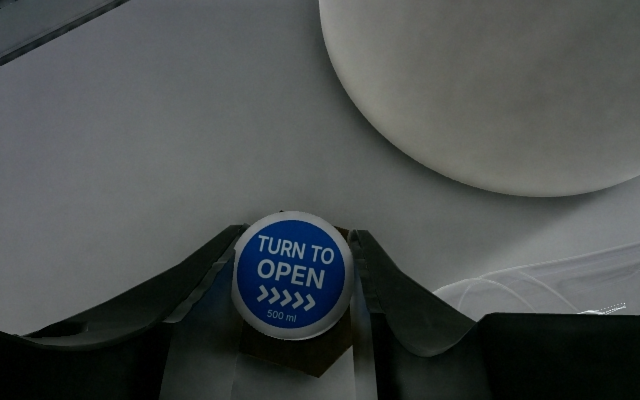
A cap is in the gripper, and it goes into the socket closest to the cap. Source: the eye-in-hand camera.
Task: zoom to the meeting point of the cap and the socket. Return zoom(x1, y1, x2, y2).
zoom(210, 170, 430, 390)
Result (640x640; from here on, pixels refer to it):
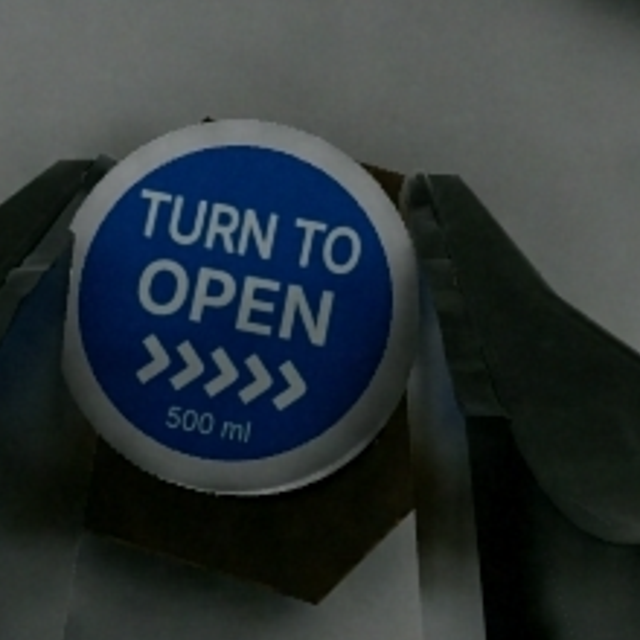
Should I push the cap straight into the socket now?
Yes. It's lined up and straight, so slide it straight in.
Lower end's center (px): (250, 322)
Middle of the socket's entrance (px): (259, 350)
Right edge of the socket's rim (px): (406, 351)
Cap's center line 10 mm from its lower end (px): (242, 310)
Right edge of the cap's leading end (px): (417, 322)
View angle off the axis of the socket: 6 deg
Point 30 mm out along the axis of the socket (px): (249, 316)
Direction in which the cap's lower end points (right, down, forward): [0.02, 0.25, 0.97]
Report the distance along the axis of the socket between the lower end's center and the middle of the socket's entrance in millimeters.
Unclear when looking along the axis: about 16 to 35 mm. A side view would help.
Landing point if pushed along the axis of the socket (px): (260, 354)
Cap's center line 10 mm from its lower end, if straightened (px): (245, 308)
